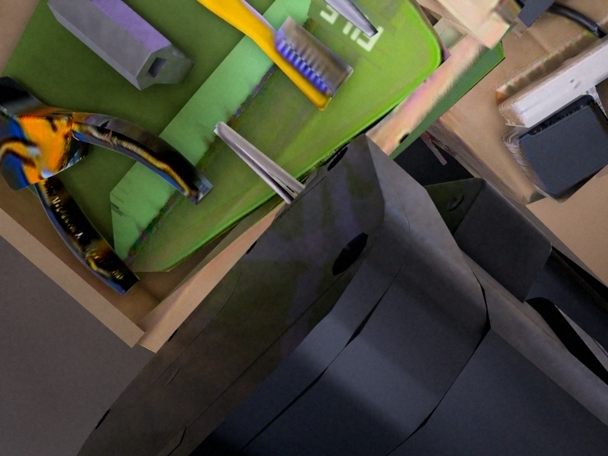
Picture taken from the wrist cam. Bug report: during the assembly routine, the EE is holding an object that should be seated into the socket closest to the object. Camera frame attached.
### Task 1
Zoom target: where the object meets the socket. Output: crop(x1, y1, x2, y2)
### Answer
crop(60, 0, 280, 220)
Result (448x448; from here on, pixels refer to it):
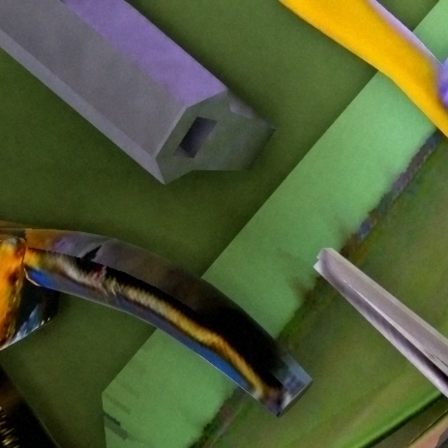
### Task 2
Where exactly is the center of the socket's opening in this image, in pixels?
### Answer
[195, 137]
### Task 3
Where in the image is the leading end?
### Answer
[321, 256]
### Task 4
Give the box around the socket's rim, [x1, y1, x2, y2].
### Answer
[172, 116, 217, 158]
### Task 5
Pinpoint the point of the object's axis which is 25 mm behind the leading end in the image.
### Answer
[428, 347]
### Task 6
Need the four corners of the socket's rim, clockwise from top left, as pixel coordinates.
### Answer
[197, 116], [217, 121], [193, 158], [172, 155]
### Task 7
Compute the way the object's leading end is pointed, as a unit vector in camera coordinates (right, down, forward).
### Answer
[-0.76, -0.65, -0.05]
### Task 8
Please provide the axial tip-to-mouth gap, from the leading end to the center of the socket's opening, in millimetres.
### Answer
34 mm
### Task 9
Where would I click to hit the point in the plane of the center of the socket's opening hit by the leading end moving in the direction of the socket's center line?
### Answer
[171, 129]
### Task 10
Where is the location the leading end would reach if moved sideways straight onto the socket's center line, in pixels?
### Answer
[336, 257]
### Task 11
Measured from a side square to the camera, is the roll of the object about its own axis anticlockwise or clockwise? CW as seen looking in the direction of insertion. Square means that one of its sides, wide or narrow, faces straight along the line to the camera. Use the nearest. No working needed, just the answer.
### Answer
anticlockwise
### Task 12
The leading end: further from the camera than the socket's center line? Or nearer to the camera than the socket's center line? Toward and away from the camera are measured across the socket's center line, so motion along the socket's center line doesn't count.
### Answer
nearer
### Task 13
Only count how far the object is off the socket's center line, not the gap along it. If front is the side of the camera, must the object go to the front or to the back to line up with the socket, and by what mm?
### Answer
To the back, 10 mm.
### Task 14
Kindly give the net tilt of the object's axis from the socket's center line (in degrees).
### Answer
1°
